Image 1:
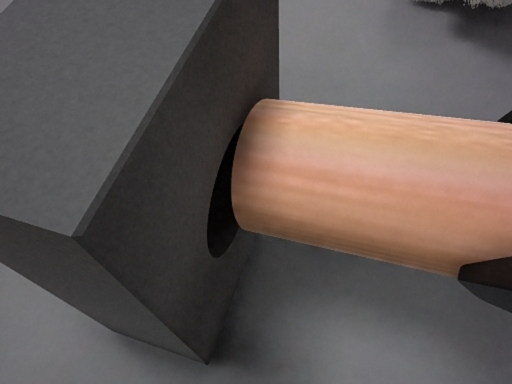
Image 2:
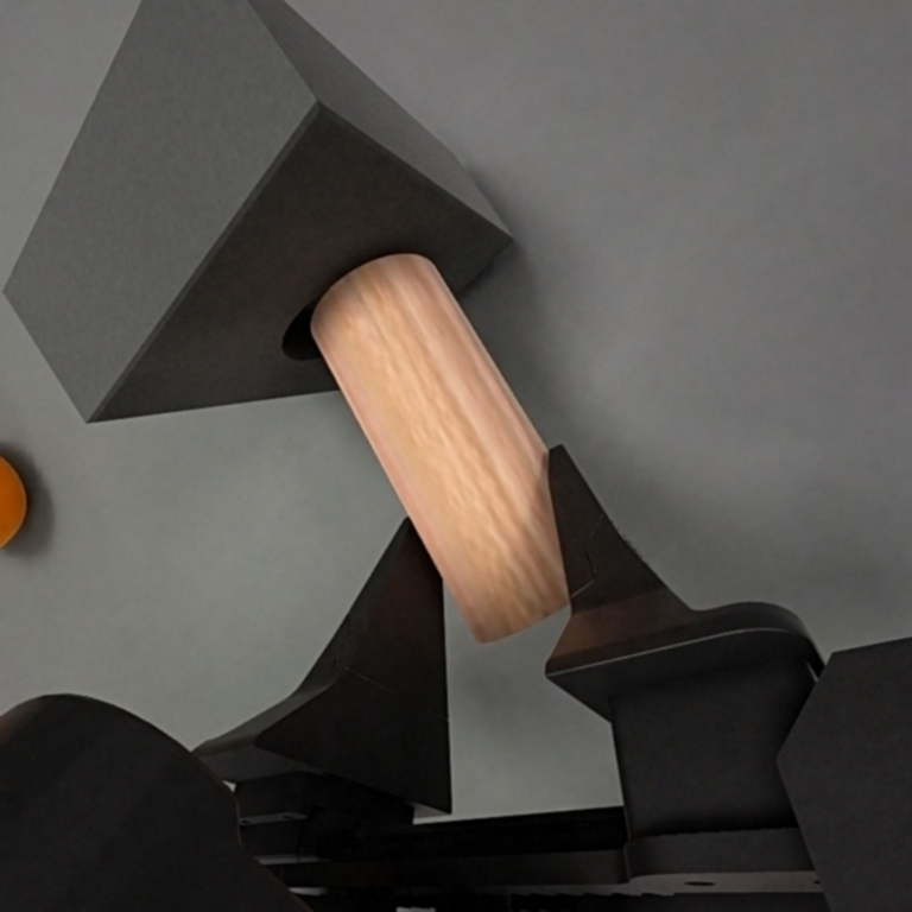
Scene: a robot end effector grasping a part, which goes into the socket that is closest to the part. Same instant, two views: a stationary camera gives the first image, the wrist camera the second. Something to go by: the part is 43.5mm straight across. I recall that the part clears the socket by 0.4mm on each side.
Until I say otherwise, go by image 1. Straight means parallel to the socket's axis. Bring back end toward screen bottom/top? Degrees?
Toward screen bottom, 3.5°
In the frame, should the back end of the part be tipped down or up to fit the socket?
down
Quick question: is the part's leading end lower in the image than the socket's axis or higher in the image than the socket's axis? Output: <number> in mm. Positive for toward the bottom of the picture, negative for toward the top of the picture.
-9.7
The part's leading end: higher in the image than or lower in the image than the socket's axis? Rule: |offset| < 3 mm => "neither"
Higher
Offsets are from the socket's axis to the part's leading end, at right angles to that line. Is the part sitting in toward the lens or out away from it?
out
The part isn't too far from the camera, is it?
Yes, it is.
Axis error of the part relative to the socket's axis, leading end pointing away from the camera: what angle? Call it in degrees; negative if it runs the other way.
7.8
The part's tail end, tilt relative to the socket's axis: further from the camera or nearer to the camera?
Nearer
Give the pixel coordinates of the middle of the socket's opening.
(235, 190)
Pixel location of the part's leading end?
(259, 165)
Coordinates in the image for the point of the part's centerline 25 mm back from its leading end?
(333, 177)
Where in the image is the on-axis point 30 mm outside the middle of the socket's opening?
(327, 214)
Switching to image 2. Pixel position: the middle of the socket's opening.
(344, 318)
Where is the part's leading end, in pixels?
(376, 305)
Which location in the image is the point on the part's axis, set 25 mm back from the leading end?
(413, 371)
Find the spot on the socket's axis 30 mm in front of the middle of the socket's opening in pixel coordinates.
(396, 394)
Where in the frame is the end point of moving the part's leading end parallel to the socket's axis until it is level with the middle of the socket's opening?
(368, 294)
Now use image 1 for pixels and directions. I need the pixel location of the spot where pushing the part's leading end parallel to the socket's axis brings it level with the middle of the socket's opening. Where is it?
(246, 162)
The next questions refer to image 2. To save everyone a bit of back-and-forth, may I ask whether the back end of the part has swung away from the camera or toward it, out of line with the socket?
Toward
